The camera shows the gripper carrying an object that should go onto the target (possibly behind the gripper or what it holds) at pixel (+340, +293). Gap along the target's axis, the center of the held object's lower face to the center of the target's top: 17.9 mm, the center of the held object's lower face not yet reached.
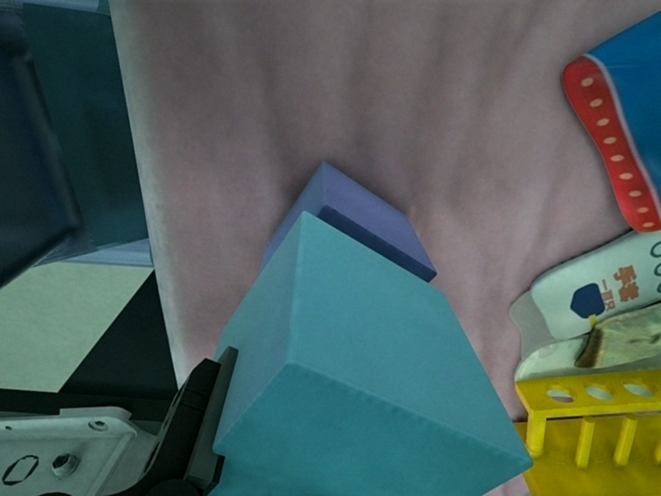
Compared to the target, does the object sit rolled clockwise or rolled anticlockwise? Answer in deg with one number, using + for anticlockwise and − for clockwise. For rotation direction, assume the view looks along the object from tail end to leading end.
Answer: 0.4

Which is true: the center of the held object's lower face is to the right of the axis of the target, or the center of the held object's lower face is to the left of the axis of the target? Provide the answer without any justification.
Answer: Left

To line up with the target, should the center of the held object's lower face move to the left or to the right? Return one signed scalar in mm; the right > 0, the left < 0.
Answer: 5

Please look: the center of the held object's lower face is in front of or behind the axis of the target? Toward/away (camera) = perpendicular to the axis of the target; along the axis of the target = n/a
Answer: In front
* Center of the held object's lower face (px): (330, 310)
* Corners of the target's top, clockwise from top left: (324, 202), (439, 274), (352, 360), (246, 311)
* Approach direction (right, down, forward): [-0.03, -0.51, 0.86]
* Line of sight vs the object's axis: 41.1°
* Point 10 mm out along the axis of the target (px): (341, 306)
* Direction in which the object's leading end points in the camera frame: [-0.03, -0.50, 0.86]
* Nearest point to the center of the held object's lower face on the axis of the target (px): (342, 318)
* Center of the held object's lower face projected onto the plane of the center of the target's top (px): (329, 285)
